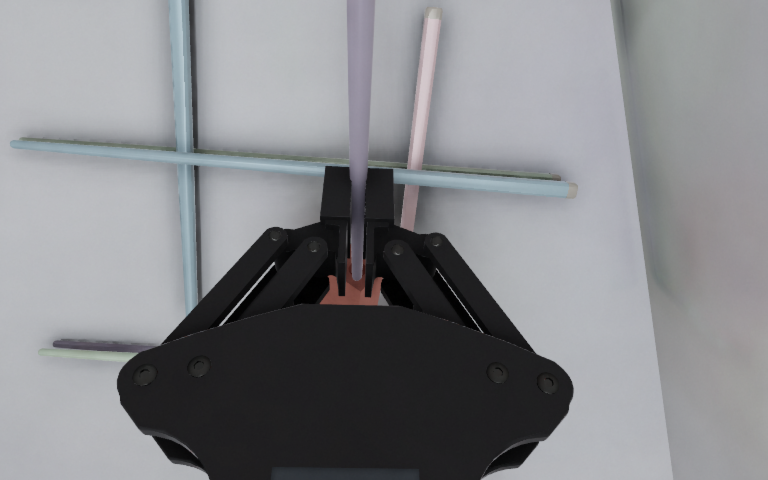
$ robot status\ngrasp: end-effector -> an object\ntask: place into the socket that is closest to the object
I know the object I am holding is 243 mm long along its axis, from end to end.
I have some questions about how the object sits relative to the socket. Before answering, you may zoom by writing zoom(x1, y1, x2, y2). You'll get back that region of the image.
zoom(300, 230, 400, 330)
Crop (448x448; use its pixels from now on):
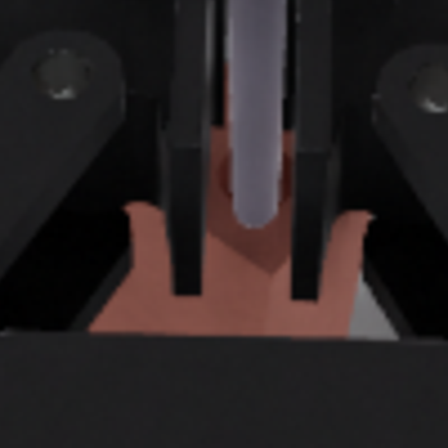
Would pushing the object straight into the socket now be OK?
Not yet. Swing the object's tail end 4° right, pivoting on its leading end. Shift the object 5.4 mm to the far side. Then push it straight in.
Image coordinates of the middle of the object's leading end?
(255, 215)
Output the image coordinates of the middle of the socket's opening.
(257, 176)
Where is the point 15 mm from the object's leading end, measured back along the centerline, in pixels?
(256, 101)
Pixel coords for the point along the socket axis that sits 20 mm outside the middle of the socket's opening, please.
(277, 21)
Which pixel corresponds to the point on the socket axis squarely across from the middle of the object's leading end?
(259, 161)
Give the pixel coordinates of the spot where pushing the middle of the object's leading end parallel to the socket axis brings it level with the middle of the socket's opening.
(253, 230)
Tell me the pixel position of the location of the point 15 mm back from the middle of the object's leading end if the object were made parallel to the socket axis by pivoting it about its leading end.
(269, 101)
